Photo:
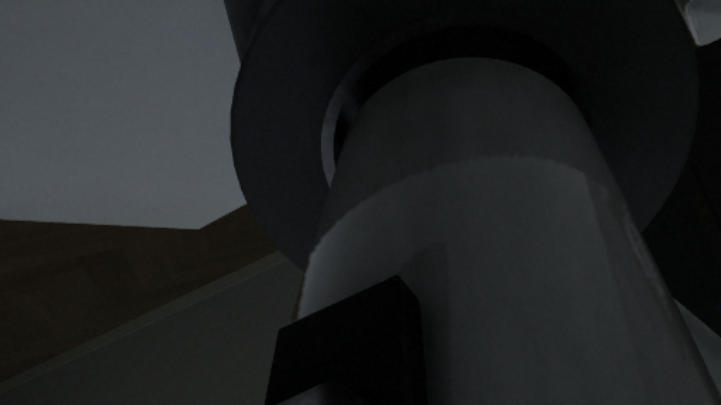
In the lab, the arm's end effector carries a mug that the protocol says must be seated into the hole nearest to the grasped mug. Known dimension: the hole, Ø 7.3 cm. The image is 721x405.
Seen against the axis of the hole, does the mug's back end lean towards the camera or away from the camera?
away
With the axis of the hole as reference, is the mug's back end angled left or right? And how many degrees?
5° left
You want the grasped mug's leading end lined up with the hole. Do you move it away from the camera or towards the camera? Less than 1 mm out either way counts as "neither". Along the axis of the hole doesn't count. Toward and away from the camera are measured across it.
towards
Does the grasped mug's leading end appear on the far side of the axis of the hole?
yes
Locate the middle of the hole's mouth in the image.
[461, 149]
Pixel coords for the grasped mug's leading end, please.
[464, 170]
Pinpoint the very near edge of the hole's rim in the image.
[432, 30]
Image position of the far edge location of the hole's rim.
[485, 246]
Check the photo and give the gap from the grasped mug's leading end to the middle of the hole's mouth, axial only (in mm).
5
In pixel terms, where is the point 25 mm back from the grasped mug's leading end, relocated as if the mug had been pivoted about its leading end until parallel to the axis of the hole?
[477, 222]
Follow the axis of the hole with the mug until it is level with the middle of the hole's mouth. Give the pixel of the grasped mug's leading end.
[462, 161]
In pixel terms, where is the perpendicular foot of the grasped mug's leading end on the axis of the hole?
[463, 158]
